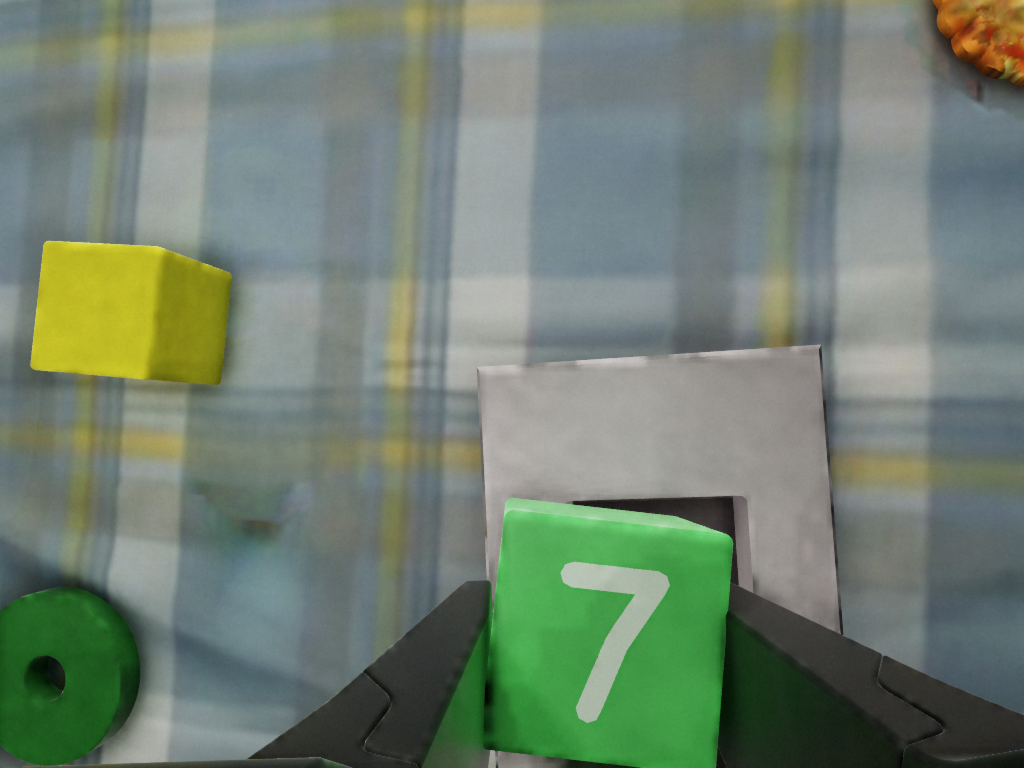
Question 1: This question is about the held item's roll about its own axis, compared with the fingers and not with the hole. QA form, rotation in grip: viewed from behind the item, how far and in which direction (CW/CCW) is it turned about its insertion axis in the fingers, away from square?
8° CW
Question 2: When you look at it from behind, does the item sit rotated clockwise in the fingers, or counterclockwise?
clockwise
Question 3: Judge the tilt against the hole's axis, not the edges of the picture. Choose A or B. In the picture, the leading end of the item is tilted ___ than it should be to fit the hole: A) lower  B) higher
A
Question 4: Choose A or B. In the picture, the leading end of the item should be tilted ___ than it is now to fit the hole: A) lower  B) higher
B
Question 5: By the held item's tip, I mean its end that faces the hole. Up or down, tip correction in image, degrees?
Up 3°
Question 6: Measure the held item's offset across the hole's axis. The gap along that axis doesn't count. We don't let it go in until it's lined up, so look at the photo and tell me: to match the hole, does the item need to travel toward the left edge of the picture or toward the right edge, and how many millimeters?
Toward the right edge, 12.6 mm
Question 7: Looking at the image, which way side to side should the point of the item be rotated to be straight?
Right
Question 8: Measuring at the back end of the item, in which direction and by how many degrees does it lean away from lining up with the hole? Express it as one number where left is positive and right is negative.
-10°
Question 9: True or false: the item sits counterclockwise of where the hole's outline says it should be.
False.
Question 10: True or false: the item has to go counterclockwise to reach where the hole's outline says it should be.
True.
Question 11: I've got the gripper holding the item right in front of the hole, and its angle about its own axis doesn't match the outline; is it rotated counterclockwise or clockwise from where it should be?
It's rotated 9° clockwise from where it should be.
